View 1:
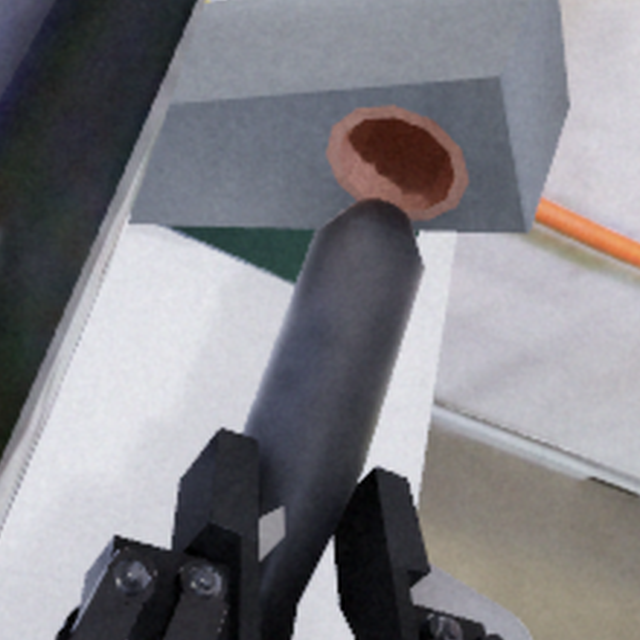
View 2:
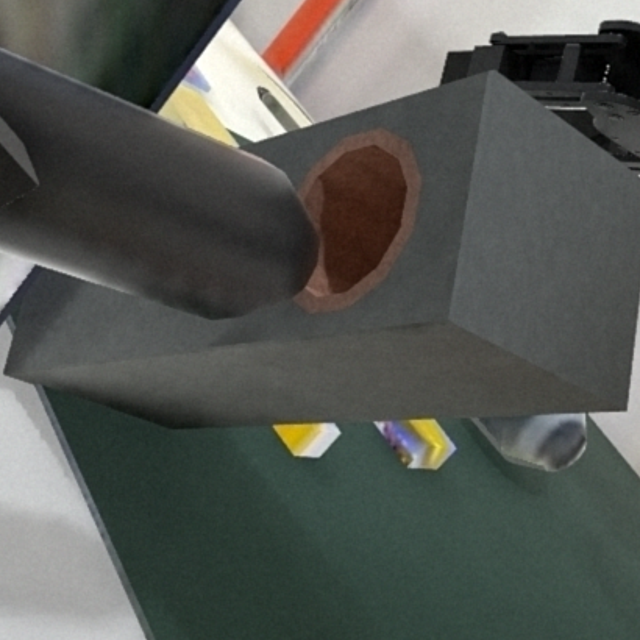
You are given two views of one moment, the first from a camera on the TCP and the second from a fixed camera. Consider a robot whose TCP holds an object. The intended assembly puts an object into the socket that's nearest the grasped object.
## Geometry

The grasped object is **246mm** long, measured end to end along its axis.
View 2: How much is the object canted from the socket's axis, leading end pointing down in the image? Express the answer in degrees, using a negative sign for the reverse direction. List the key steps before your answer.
Leading end at (286, 257)
30 mm back along its center line: (120, 196)
If it were straight, that would be at (120, 175)
The difference has a component of 18.2 px down in the image
At about 7.65 px/mm, that's 18.2 / 7.65 = 2.4 mm
Its rear end leans asin(2.4 / 30) = 5° that way, so its leading end points up in the image
Final answer: -5
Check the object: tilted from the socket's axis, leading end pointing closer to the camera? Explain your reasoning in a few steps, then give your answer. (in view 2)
Leading end at (286, 257)
30 mm back along its center line: (120, 196)
If it were straight, that would be at (120, 175)
The difference has a component of 8.7 px closer to the camera
At about 3.61 px/mm, that's 8.7 / 3.61 = 2.4 mm
Its rear end leans asin(2.4 / 30) = 5° that way, so its leading end points farther from the camera
Final answer: No
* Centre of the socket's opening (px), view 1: (395, 167)
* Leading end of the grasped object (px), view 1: (379, 220)
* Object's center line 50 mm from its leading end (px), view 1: (307, 436)
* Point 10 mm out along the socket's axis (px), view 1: (379, 201)
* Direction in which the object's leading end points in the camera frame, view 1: [0.31, -0.85, 0.42]
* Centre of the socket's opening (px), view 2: (345, 219)
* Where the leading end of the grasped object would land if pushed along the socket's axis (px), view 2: (319, 274)
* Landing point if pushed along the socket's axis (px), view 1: (389, 197)
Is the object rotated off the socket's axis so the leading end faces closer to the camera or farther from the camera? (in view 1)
Closer
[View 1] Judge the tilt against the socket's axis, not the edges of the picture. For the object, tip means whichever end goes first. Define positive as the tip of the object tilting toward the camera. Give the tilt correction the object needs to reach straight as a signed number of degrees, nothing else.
-4
